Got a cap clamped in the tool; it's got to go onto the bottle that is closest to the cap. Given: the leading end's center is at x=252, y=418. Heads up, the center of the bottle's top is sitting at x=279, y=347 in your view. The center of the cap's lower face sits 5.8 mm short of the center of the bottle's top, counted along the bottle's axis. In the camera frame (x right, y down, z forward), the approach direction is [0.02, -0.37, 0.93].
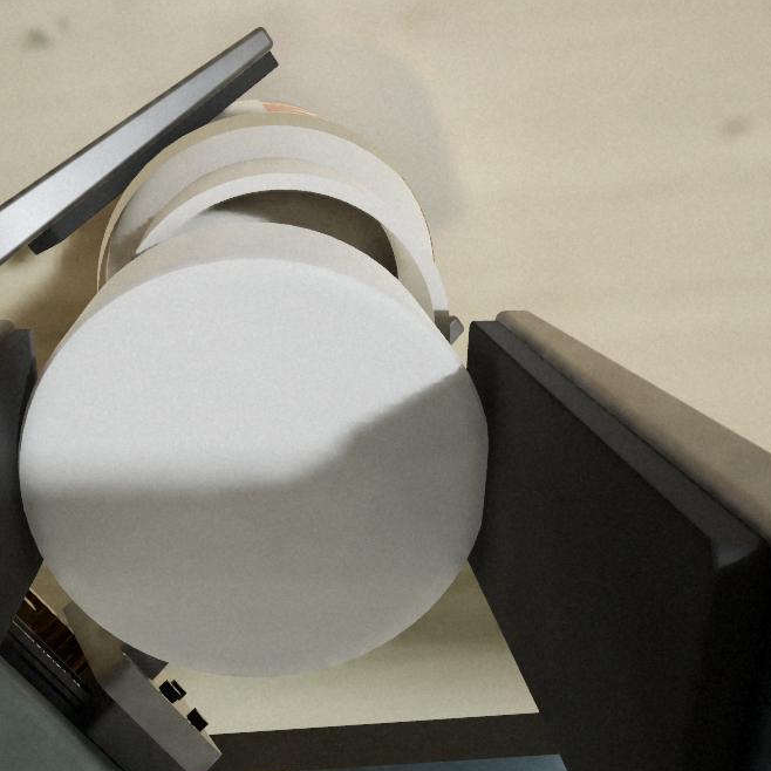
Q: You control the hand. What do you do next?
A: Move the cap 4.4 mm right and 7.8 mm towards the camera. Then guide it straight on.
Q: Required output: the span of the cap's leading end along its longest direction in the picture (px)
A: 393
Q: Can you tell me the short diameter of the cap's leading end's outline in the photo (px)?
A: 360
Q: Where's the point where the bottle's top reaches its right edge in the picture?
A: x=452, y=332
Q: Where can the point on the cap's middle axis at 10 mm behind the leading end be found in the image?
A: x=252, y=452
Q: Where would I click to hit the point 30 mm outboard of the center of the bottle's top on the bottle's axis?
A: x=293, y=448
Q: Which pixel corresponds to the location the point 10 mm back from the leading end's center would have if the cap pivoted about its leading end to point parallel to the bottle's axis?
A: x=253, y=454
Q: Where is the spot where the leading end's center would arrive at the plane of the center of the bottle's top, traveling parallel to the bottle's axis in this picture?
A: x=251, y=401
